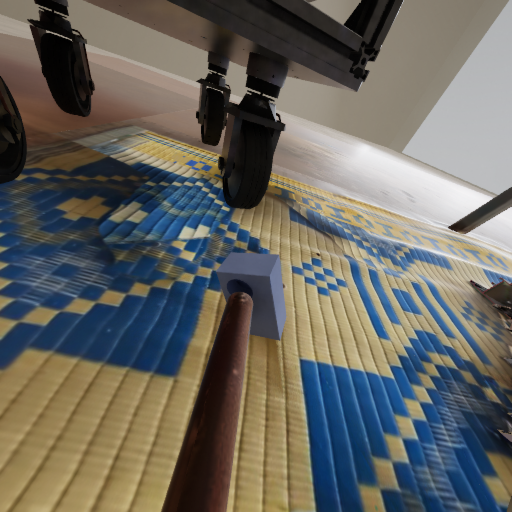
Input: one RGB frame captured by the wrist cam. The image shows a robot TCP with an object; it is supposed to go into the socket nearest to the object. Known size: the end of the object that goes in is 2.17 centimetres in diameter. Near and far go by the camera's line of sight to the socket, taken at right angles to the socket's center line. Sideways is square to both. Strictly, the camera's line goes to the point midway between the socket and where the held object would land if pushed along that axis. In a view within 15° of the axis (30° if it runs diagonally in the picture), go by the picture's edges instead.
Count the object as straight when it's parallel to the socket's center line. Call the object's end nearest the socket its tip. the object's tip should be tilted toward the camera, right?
yes
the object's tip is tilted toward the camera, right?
no
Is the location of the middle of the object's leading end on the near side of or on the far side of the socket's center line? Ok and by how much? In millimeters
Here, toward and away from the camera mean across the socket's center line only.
1 mm to the far side
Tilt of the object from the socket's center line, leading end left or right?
left
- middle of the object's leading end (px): (240,301)
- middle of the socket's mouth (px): (239,290)
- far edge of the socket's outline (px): (235,298)
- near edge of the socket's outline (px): (244,281)
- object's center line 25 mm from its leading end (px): (235,324)
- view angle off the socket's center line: 50°
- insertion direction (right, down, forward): [0.33, -0.55, 0.77]
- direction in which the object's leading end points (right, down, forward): [0.08, -0.45, 0.89]
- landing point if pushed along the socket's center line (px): (244,293)
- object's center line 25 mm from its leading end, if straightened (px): (227,325)
